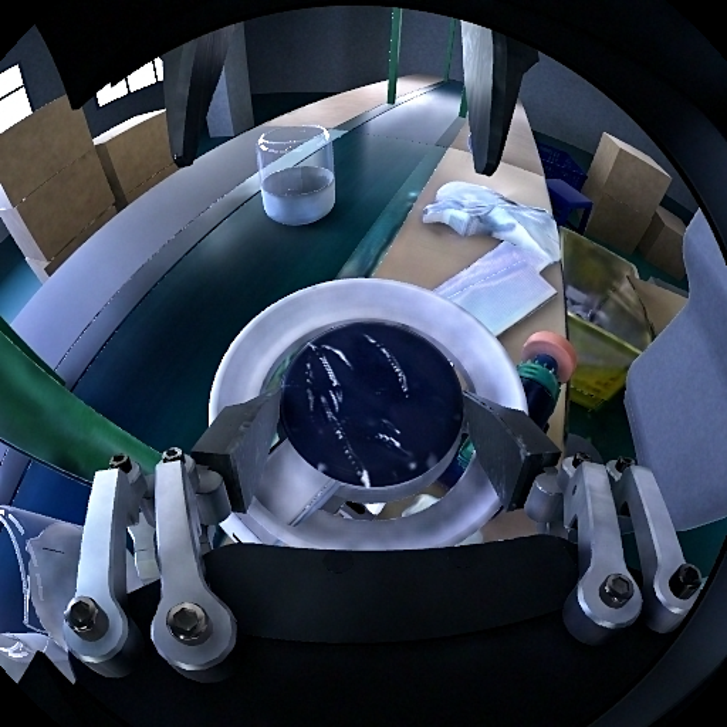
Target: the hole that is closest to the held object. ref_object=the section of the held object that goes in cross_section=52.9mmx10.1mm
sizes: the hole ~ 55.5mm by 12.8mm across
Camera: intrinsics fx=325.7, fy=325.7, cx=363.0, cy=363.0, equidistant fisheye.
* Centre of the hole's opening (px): [344, 494]
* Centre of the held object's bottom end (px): [358, 495]
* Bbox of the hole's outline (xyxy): [319, 473, 369, 516]
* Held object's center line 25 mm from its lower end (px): [358, 489]
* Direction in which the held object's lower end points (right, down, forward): [-0.04, 0.57, 0.82]
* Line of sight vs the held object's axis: 12°

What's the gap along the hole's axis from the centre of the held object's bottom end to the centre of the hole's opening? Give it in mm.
Unclear from nearly end-on: about 8 to 43 mm. A side view would help.
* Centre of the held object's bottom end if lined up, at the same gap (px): [343, 490]
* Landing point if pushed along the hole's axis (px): [357, 498]
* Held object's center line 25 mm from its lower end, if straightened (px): [358, 490]

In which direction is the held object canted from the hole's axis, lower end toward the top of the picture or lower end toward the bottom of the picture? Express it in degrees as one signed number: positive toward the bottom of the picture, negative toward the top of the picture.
1

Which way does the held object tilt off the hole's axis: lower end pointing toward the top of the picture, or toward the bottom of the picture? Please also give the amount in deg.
1° down

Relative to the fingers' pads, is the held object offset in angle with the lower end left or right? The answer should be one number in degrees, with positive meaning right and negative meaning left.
0

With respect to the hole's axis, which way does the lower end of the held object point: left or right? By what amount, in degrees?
1° left

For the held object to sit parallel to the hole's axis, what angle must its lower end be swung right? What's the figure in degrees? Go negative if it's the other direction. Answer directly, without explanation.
1

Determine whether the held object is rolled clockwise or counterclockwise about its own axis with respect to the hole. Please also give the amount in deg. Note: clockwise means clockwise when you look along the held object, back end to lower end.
2° clockwise

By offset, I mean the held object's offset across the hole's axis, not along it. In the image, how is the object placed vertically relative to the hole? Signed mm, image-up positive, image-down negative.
-4.1 mm

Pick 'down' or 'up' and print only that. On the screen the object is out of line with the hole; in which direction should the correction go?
up
